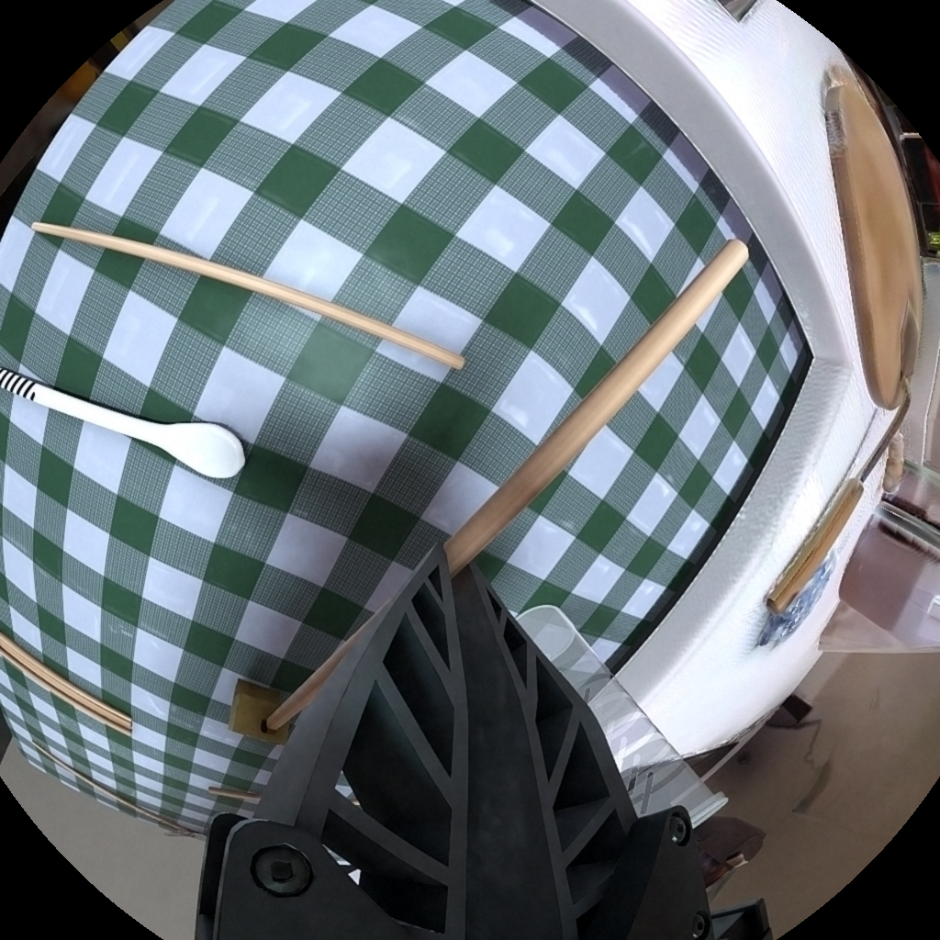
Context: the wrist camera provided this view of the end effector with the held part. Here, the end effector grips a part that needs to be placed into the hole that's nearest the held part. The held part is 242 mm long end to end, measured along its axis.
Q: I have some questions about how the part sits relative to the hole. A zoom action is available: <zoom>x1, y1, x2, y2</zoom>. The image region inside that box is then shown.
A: <zoom>210, 670, 310, 770</zoom>
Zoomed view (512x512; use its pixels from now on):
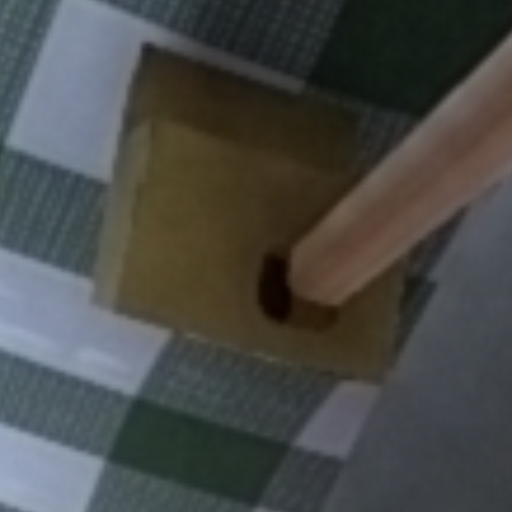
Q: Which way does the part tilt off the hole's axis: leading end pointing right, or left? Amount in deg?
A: 1° left
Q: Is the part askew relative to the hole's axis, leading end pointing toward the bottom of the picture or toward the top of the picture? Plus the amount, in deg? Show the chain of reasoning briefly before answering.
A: Leading end at (316, 276)
50 mm back along its center line: (441, 166)
If it were straight, that would be at (419, 274)
The difference has a component of 110.8 px toward the top of the picture
At about 11.68 px/mm, that's 110.8 / 11.68 = 9.5 mm
Its back end leans asin(9.5 / 50) = 11° that way, so its leading end points toward the bottom of the picture
Answer: 11° down
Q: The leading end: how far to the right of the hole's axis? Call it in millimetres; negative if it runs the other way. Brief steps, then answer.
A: Leading end at (316, 276), hole at (300, 287)
Gap along the axis ≈ 3.4 mm
Pushed straight in, it lands at (310, 276)
Its miss has a component of 8.1 px right
Scale that way ≈ 9.65 px/mm
Offset = 8.1 / 9.65 = 0.8 mm
Answer: +0.8
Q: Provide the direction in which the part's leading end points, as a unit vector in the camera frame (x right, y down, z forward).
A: [-0.59, 0.68, 0.43]
